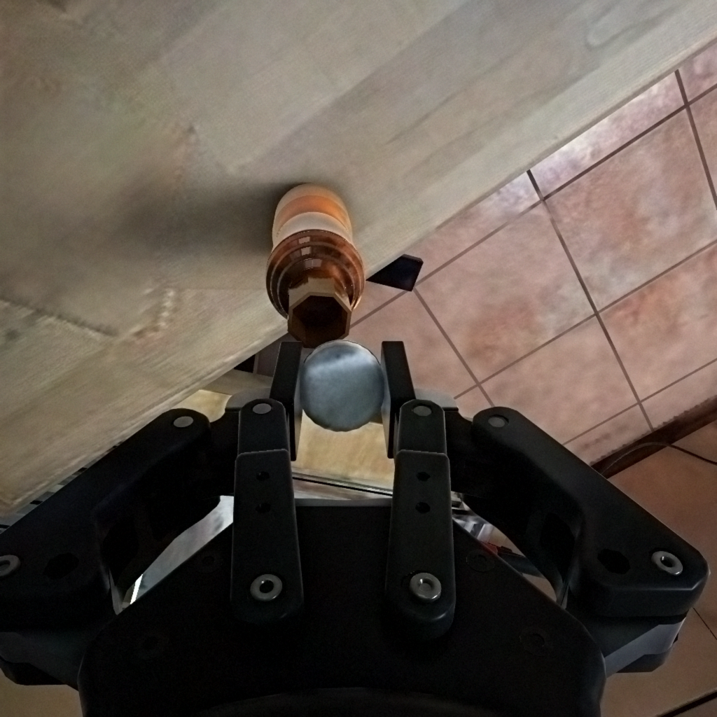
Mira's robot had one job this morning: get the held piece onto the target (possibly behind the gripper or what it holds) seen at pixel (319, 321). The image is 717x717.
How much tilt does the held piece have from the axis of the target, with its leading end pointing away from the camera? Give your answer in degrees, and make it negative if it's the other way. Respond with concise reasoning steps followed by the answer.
If it were straight, the held piece would be seen about 32° from end-on
It's seen about 7° from end-on
Its tail end leans 32 - 7 = 25° closer to the camera, so its leading end points farther from the camera
=> 25

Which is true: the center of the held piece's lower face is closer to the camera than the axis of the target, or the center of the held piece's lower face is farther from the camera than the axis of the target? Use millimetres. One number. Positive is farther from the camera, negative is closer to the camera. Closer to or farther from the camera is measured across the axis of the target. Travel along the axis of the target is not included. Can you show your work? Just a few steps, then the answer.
Leading end at (341, 382), target at (319, 321)
Gap along the axis ≈ 18.7 mm
Pushed straight on, it lands at (337, 355)
Its miss has a component of 36.6 px farther from the camera
Scale that way ≈ 2.4 px/mm
Offset = 36.6 / 2.4 = 15.3 mm
=> 15.3
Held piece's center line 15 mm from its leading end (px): (341, 387)
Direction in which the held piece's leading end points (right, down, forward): [-0.04, -0.07, 1.00]
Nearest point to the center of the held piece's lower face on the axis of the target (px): (321, 345)
